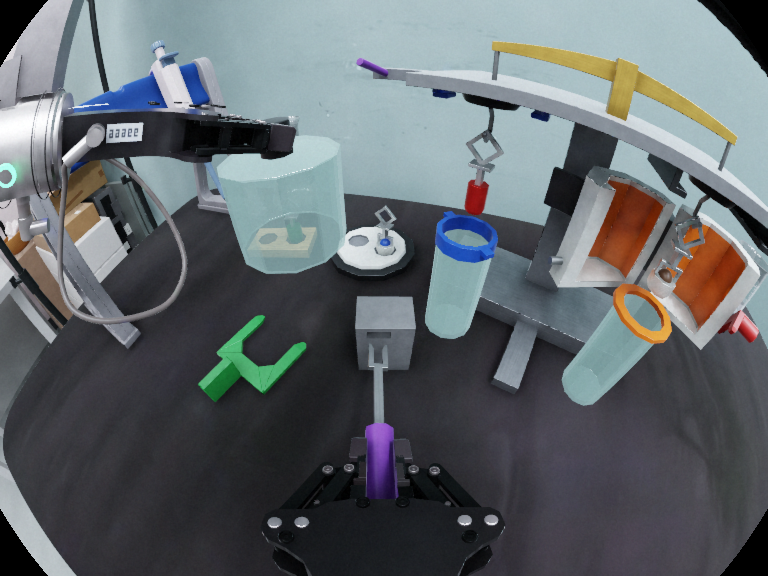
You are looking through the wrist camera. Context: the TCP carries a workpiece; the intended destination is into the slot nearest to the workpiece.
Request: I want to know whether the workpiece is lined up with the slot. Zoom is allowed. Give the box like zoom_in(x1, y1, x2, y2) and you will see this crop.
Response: zoom_in(320, 310, 420, 410)
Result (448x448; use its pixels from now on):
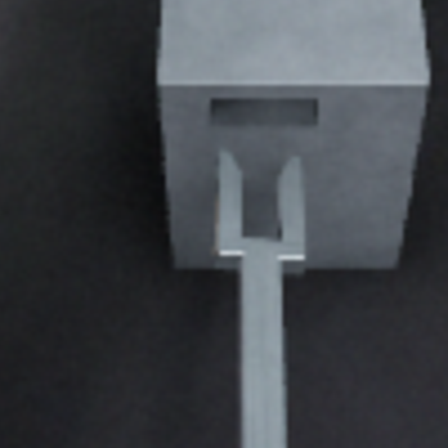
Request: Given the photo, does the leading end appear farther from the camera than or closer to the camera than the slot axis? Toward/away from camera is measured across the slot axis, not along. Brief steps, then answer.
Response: Leading end at [258, 160], slot at [263, 113]
Gap along the axis ≈ 6.7 mm
Pushed straight in, it lands at [258, 128]
Its miss has a component of 15.3 px farther from the camera
Scale that way ≈ 3.51 px/mm
Offset = 15.3 / 3.51 = 4.4 mm
=> farther
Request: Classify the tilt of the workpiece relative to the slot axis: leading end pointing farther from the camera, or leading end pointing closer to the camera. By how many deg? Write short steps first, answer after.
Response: Leading end at [258, 160]
50 mm back along its center line: [262, 415]
If it were straight, that would be at [261, 438]
The difference has a component of 19.4 px closer to the camera
At about 2.71 px/mm, that's 19.4 / 2.71 = 7.2 mm
Its tail end leans asin(7.2 / 50) = 8° that way, so its leading end points farther from the camera
=> farther, 8°
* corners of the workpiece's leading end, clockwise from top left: [218, 148], [302, 156], [298, 172], [215, 165]
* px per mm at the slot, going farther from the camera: 3.6
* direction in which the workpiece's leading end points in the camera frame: [-0.02, -0.59, 0.81]
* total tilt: 8°
